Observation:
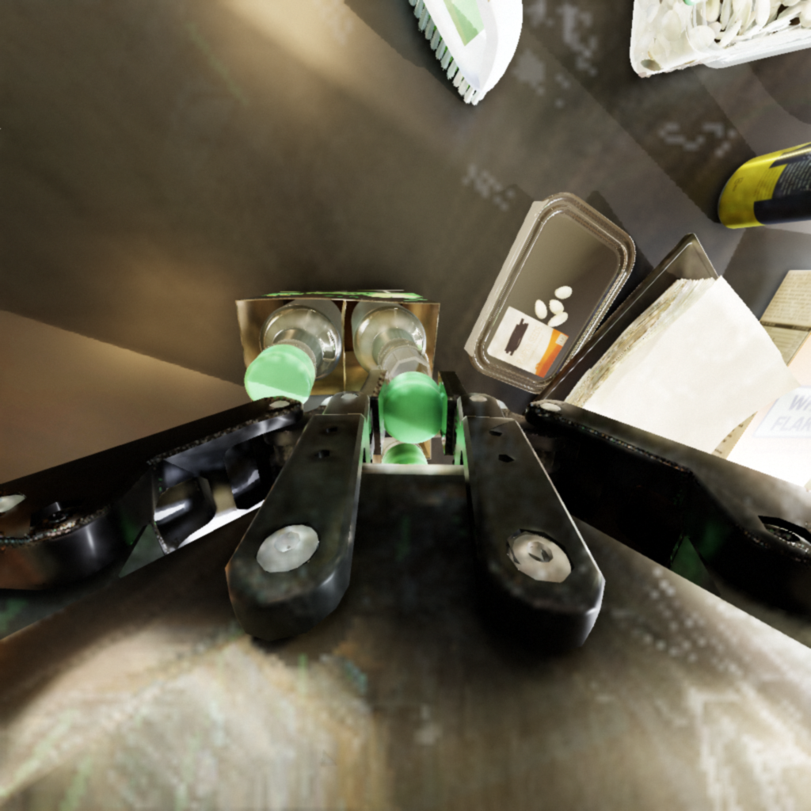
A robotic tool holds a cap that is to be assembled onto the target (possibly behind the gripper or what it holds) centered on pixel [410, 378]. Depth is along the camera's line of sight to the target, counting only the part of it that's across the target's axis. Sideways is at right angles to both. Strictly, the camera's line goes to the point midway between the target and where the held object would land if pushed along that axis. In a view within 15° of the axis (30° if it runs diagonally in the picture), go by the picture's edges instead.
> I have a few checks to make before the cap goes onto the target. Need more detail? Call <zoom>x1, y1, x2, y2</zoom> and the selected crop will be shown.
<zoom>340, 360, 460, 480</zoom>
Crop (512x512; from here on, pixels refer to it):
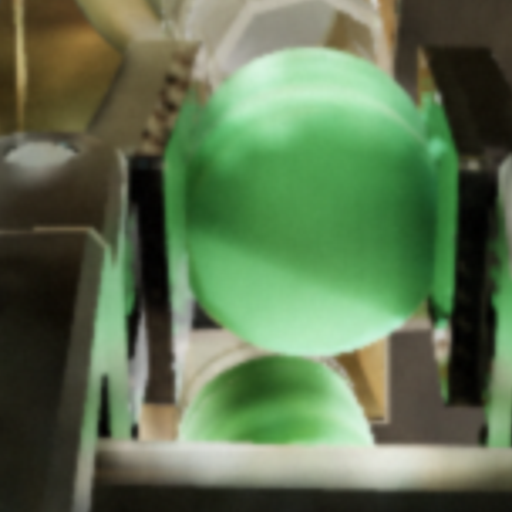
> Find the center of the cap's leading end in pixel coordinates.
(309, 166)
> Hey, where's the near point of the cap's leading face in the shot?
(253, 59)
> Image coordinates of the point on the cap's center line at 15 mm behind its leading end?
(310, 221)
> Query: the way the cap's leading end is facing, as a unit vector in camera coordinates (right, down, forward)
[0.01, -0.36, 0.93]
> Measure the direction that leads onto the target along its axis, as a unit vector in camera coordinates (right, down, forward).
[-0.18, -0.42, 0.89]
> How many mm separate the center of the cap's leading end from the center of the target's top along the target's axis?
5.2 mm
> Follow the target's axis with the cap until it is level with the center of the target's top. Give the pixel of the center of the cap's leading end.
(299, 146)
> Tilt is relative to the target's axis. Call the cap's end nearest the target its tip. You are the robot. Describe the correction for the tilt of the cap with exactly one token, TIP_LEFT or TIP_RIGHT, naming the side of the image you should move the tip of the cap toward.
TIP_LEFT
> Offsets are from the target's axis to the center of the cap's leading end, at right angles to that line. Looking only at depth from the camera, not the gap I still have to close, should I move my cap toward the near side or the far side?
Toward the near side.
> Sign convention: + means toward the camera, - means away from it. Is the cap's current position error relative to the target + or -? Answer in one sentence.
The error is -.
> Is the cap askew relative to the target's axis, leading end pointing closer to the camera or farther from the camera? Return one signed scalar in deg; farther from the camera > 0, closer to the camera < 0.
9
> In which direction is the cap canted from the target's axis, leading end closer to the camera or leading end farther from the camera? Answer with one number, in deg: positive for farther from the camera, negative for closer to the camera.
9
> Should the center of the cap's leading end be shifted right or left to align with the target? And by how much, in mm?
Right, 3.7 mm
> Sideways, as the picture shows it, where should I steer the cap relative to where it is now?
Further right
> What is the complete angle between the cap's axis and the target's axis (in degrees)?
12°
